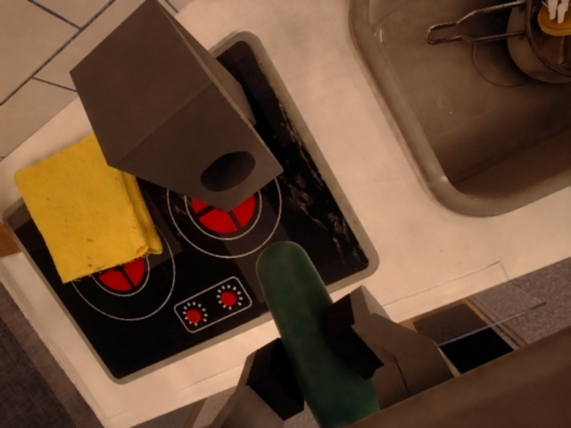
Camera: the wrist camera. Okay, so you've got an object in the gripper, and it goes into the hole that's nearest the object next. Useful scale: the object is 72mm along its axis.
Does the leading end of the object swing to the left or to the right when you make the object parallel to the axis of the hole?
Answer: left
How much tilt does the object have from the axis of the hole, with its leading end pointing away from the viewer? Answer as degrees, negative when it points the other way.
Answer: 13
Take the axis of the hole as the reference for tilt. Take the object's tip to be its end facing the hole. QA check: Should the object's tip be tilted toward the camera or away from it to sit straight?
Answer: The tip should be tilted 13° toward the camera.
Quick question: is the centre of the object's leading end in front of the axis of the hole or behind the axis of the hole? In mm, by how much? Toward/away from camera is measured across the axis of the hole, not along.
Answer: 14.9 mm behind
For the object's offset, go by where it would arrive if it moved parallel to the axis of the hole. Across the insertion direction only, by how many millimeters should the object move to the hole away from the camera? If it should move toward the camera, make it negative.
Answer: -14.9 mm
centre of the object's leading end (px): (273, 246)
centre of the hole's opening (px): (229, 172)
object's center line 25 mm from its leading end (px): (297, 297)
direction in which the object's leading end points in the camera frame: [-0.41, -0.75, 0.52]
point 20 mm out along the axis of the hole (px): (251, 208)
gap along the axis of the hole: 34.8 mm
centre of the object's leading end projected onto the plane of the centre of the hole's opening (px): (237, 187)
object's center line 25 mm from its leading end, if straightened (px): (304, 295)
